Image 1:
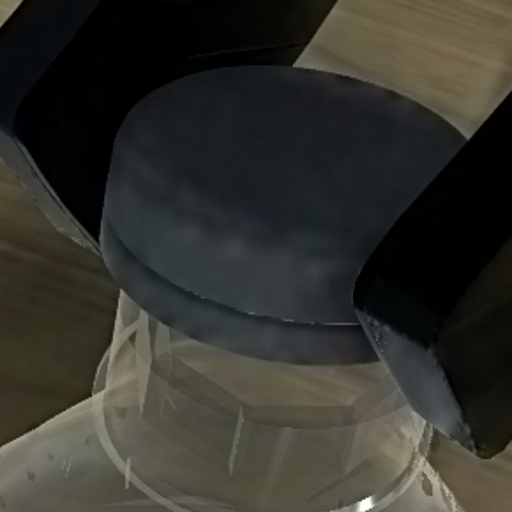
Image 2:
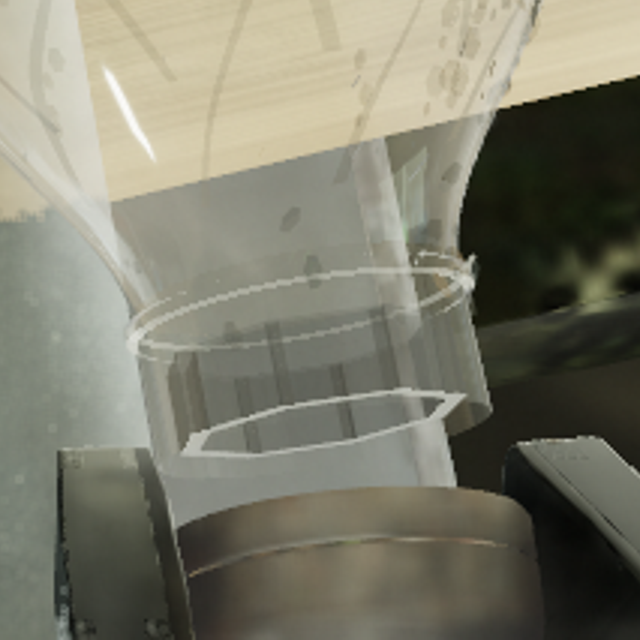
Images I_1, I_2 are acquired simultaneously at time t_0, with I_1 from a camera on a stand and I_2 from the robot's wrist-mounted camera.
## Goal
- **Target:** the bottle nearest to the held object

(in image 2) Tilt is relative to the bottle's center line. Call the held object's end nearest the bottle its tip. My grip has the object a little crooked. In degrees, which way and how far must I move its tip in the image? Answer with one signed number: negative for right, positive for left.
4.2°
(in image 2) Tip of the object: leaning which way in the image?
Right
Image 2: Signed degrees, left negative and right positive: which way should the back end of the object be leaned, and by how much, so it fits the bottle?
+4.2°
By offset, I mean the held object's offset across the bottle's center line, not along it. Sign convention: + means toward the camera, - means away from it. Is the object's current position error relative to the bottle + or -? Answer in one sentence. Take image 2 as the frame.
The error is -.
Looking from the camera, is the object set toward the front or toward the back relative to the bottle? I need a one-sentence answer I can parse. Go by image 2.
It is set toward the back.
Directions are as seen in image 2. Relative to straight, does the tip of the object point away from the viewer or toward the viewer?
away
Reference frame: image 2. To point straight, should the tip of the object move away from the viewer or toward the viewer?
toward
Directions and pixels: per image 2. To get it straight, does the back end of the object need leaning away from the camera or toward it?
Away from the camera
